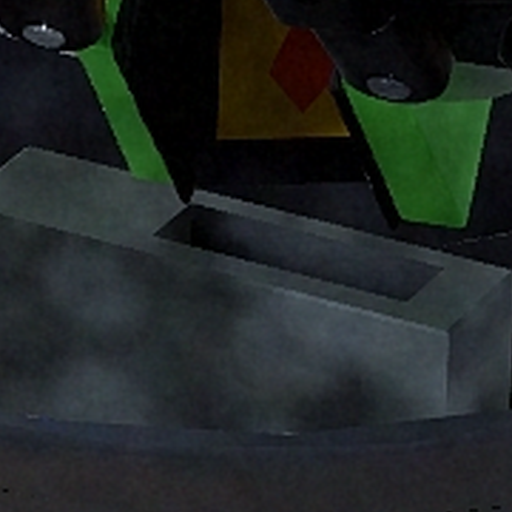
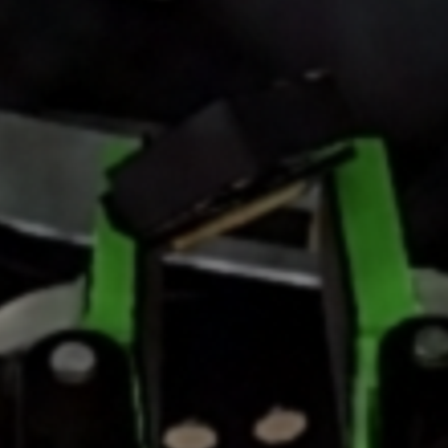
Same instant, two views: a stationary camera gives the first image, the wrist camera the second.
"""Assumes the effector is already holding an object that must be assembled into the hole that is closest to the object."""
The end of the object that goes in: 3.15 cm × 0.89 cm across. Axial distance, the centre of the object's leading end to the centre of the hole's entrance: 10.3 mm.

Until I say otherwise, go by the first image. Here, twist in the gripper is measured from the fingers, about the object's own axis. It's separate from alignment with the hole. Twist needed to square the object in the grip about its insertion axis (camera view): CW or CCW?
CW

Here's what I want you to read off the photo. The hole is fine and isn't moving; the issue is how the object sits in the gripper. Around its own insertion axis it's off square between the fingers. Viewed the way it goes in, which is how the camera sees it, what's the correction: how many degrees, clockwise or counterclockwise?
23 degrees clockwise

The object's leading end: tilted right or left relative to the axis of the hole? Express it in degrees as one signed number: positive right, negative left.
-1

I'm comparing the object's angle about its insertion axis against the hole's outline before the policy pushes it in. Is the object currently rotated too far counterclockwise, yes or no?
Yes.

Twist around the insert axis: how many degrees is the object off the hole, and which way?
35°, counterclockwise

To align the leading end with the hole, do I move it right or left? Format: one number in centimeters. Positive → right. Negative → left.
0.06

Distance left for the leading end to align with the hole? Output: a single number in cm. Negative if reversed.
-0.06
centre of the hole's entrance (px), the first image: (297, 251)
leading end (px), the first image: (294, 170)
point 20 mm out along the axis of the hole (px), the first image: (302, 91)
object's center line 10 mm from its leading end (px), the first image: (298, 89)
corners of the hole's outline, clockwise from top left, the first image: (151, 235), (191, 202), (444, 267), (406, 302)
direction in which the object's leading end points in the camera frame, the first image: [-0.03, 0.87, 0.48]
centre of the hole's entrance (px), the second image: (226, 207)
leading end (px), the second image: (223, 202)
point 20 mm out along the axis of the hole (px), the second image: (228, 195)
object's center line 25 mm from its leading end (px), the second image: (227, 183)
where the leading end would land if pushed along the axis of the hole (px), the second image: (223, 208)
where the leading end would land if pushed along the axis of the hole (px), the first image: (292, 251)

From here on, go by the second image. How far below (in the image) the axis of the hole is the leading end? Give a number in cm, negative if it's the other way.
0.02
